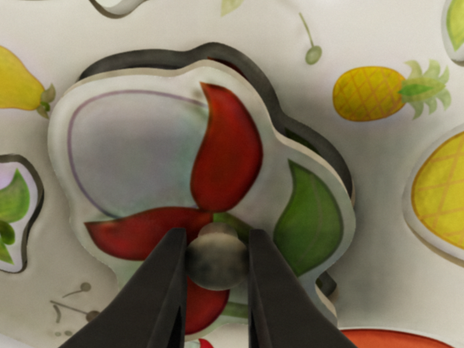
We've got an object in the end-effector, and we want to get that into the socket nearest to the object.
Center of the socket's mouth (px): (218, 193)
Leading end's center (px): (212, 213)
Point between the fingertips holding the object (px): (217, 252)
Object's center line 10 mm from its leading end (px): (211, 243)
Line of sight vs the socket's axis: 32°
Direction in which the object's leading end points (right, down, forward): [0.00, -0.41, 0.91]
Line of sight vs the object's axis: 35°
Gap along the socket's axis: 9 mm
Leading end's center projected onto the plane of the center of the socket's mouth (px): (214, 192)
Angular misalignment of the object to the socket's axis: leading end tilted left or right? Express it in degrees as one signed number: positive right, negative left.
-1
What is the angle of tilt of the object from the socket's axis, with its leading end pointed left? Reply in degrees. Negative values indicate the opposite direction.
+1
